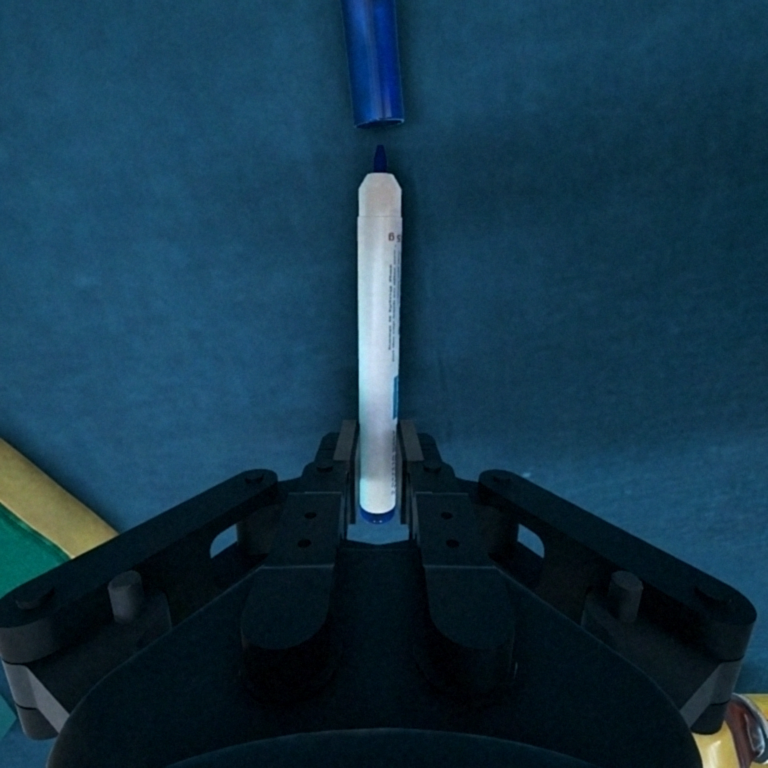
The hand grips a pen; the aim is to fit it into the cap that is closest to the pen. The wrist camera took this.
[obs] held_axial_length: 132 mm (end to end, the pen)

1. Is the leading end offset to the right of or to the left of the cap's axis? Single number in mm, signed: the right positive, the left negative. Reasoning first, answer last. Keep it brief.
Leading end at [380, 145], cap at [379, 124]
Gap along the axis ≈ 5.5 mm
Pushed straight in, it lands at [378, 124]
Its miss has a component of 0.8 px to the left
Scale that way ≈ 3.38 px/mm
Offset = 0.8 / 3.38 = 0.2 mm
Answer: -0.2

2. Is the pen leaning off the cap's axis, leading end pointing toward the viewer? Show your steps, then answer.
If it were straight, the pen would be seen about 85° from end-on
It's seen about 78° from end-on
Its back end leans 85 - 78 = 7° toward the viewer, so its leading end points away from the viewer
Answer: no

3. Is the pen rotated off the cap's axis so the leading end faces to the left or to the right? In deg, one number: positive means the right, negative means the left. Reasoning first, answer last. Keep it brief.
Leading end at [380, 145]
50 mm back along its center line: [379, 312]
If it were straight, that would be at [395, 307]
The difference has a component of 16.7 px to the left
At about 2.88 px/mm, that's 16.7 / 2.88 = 5.8 mm
Its back end leans asin(5.8 / 50) = 7° that way, so its leading end points to the right
Answer: +7

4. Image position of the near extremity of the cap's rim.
[378, 120]

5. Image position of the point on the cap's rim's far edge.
[379, 127]

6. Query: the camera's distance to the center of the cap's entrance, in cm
14.4 cm

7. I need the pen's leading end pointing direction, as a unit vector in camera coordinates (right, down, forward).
[0.01, -0.95, -0.32]

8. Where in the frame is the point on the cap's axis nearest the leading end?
[381, 145]
